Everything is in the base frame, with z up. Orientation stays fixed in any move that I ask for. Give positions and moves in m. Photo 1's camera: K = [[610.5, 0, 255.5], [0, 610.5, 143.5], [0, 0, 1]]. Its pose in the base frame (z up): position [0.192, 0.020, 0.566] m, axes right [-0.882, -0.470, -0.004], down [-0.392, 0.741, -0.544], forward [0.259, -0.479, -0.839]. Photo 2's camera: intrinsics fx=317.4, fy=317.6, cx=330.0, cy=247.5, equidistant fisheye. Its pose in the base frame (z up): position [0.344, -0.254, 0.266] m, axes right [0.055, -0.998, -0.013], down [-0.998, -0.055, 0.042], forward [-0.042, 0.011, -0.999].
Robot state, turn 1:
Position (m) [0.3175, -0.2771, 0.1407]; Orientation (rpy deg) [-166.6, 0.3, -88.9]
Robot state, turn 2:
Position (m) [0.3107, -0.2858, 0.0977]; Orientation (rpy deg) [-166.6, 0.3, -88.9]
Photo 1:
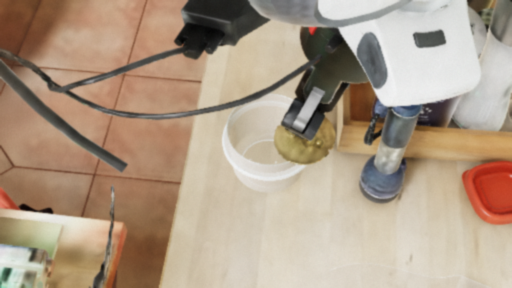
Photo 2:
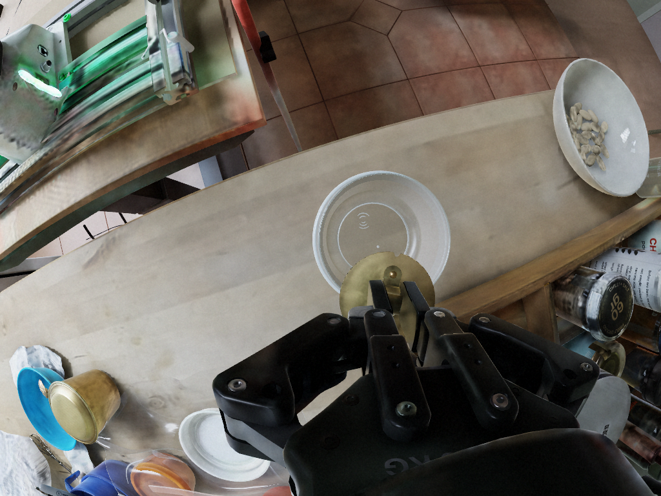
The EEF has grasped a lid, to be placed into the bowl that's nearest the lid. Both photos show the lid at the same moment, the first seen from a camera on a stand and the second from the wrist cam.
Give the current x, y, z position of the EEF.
[0.3107, -0.2858, 0.0977]

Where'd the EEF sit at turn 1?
[0.3175, -0.2771, 0.1407]

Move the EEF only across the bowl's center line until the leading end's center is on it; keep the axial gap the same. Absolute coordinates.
[0.3475, -0.2835, 0.0977]
